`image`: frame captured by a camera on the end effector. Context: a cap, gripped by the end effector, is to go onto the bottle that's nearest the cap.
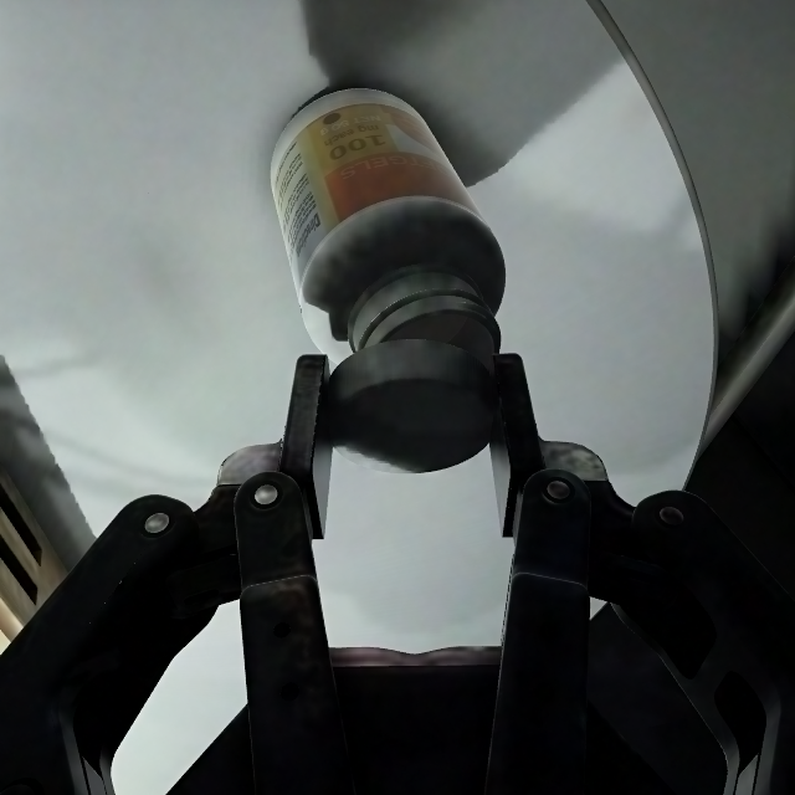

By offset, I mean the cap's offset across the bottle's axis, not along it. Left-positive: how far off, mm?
8.0 mm
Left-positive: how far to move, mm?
-8.0 mm
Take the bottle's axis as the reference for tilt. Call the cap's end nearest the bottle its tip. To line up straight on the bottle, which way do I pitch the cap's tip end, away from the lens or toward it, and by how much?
Away from the lens, 3°
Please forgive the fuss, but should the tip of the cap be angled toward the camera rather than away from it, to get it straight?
No
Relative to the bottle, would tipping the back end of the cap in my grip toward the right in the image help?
Yes
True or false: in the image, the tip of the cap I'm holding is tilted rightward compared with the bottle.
True
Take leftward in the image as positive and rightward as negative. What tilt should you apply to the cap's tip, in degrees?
14°
